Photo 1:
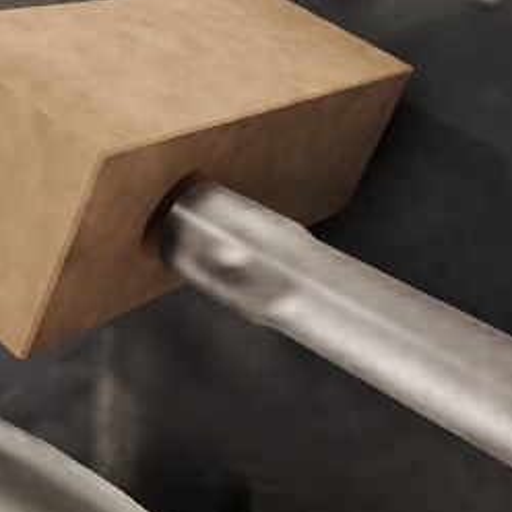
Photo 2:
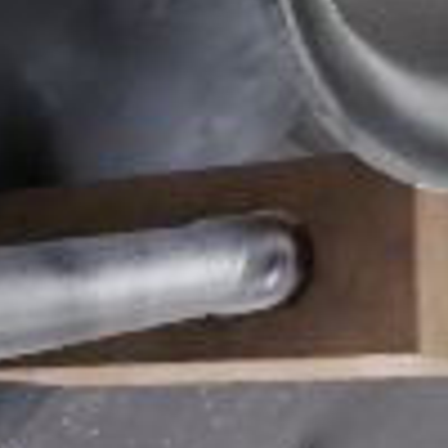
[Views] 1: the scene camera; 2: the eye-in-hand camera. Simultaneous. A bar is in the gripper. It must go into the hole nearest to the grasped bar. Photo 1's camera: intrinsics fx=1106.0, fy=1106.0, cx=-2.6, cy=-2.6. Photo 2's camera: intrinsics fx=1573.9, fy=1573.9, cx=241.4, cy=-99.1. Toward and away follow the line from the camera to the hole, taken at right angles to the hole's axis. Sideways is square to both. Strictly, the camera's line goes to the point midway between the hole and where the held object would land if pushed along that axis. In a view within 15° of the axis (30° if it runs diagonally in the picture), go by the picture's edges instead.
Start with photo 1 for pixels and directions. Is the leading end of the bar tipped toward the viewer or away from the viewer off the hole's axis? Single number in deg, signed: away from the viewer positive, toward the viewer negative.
12

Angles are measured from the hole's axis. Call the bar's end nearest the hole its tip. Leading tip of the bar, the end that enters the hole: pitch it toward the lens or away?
Toward the lens

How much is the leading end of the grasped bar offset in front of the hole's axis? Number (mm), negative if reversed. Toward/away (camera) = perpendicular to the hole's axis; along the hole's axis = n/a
0.5

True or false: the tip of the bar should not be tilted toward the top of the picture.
False

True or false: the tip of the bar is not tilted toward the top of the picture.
True
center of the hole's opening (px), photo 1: [177, 218]
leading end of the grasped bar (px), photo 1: [194, 229]
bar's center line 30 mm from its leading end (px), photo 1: [404, 344]
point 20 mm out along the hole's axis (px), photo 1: [305, 311]
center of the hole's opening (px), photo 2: [269, 258]
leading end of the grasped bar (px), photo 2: [260, 257]
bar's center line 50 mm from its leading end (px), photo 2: [74, 284]
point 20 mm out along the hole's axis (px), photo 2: [189, 239]
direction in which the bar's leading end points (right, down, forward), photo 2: [0.45, 0.14, 0.88]
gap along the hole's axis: 3.0 mm
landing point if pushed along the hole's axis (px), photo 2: [271, 260]
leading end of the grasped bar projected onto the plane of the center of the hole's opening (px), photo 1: [176, 216]
